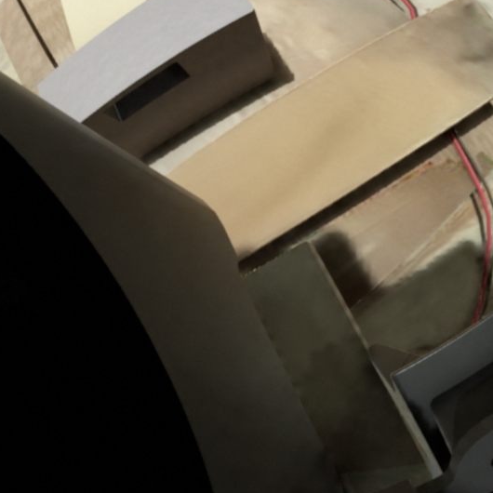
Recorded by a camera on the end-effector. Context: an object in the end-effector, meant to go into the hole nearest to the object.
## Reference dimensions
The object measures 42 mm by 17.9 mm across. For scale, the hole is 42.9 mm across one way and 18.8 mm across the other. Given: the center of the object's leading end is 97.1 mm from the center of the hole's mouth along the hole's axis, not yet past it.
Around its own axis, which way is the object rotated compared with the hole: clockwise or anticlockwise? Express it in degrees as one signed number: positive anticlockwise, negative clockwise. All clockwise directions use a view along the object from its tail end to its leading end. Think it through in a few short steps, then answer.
Across its leading end, its midline runs from x=220, y=292 to x=309, y=241
Matched to the hole, that would run from x=219, y=292 to x=309, y=242
So it's rolled about 1° anticlockwise
Answer: 1
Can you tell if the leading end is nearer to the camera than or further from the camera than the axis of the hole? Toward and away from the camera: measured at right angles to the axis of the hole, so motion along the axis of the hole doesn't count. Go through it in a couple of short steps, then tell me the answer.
Leading end at x=263, y=268, hole at x=146, y=93
Gap along the axis ≈ 97.1 mm
Pushed straight in, it lands at x=163, y=73
Its miss has a component of 10.4 px nearer to the camera
Scale that way ≈ 1.1 px/mm
Offset = 10.4 / 1.1 = 9.5 mm
Answer: nearer
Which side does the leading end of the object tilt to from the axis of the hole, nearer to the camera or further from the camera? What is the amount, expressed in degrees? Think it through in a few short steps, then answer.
If it were straight, the object would be seen about 93° from end-on
It's seen about 82° from end-on
Its tail end leans 93 - 82 = 11° nearer to the camera, so its leading end points further from the camera
Answer: 11 degrees further
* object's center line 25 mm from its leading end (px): x=293, y=324
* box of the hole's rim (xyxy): [101, 61, 191, 122]
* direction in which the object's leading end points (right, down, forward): [-0.46, -0.84, 0.28]
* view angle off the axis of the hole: 59 degrees
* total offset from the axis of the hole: 14.7 mm
